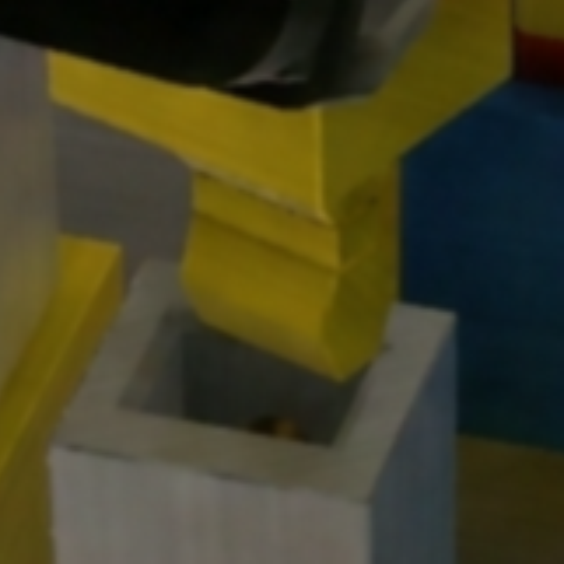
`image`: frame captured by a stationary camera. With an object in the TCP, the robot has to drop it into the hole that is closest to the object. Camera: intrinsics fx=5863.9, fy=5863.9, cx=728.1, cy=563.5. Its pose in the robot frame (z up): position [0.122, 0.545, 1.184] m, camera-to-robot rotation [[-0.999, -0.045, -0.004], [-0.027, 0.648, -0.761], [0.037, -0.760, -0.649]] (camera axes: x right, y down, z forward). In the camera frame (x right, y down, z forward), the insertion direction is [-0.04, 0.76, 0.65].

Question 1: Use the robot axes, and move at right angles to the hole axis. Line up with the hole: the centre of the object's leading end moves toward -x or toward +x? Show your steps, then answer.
Move to the right ≈ -2.3 mm, along [-1.00, -0.10, 0.00]
Move further from the camera ≈ 0.1 mm, along [0.10, -1.00, 0.00]
x: -2.3 × -1.0 + 0.1 × 0.1 = 2.3 mm
=> +x

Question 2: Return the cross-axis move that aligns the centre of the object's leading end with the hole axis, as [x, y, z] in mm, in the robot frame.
[2.3, 0.1, 0.0]

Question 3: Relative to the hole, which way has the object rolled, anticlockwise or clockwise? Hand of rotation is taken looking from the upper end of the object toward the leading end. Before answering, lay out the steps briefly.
Across its leading end, its midline runs from [218, 308] to [361, 370]
Matched to the hole, that would run from [202, 325] to [377, 353]
So it's rolled about 21° clockwise
=> Clockwise

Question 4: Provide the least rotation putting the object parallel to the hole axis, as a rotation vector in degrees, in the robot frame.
[-3, -1, 0]

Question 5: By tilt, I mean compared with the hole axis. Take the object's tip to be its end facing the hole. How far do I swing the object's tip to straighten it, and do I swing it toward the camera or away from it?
3°, away from the camera

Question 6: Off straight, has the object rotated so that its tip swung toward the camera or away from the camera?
Toward the camera

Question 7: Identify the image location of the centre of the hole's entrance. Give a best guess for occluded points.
[254, 375]

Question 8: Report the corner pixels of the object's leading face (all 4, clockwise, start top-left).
[192, 326], [244, 289], [387, 351], [336, 390]

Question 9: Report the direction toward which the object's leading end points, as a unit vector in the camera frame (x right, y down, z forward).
[-0.02, 0.80, 0.60]

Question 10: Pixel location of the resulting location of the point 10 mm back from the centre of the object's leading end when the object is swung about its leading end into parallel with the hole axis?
[287, 218]

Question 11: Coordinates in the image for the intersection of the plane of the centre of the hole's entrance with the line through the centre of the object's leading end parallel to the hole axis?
[290, 376]
